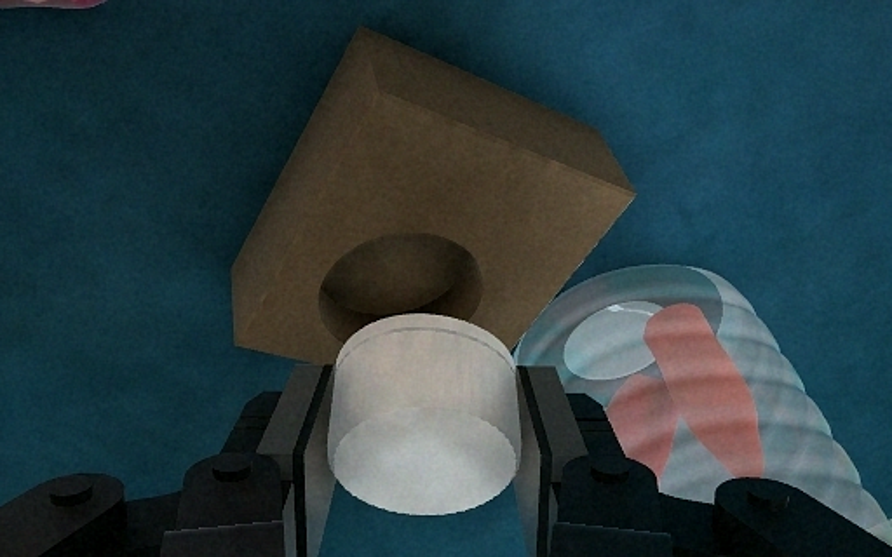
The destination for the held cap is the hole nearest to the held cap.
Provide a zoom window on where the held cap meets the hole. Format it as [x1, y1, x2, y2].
[100, 117, 540, 557]
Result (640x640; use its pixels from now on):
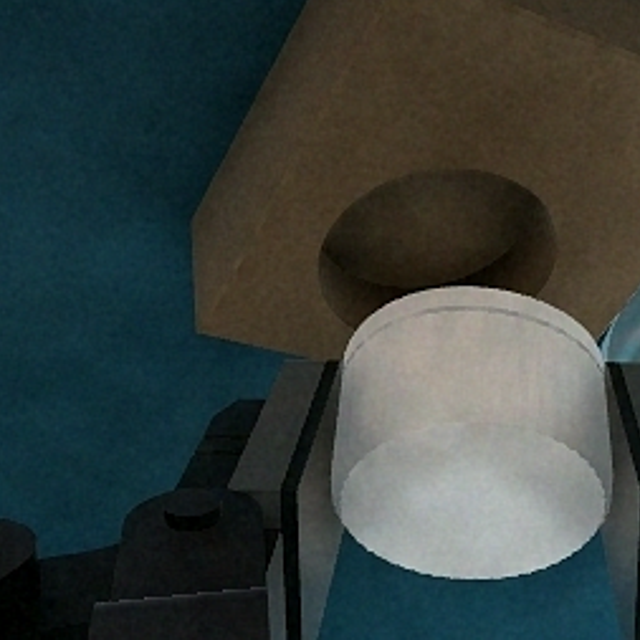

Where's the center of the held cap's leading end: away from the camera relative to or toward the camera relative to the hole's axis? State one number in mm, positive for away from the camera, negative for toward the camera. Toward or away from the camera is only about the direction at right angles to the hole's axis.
-1.2

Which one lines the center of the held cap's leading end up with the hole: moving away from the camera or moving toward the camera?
Away

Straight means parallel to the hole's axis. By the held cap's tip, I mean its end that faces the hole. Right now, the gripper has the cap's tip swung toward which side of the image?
Right

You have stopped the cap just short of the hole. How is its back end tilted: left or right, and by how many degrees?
Left, 11°

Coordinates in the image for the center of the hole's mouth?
(440, 261)

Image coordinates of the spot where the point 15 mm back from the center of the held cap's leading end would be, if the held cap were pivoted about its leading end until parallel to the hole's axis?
(498, 467)

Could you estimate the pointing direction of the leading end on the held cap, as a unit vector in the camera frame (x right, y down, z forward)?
[-0.01, -0.67, 0.74]

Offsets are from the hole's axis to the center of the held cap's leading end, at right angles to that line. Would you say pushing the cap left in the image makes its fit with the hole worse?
No

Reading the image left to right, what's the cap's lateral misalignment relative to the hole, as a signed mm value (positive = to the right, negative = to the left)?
+0.8 mm

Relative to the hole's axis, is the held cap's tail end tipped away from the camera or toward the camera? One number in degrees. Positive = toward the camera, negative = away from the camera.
2

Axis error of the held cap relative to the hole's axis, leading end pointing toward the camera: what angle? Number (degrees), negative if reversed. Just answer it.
-2

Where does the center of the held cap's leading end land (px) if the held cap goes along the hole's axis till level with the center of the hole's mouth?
(444, 254)

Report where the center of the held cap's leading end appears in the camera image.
(474, 372)

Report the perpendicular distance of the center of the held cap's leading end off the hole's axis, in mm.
1.4
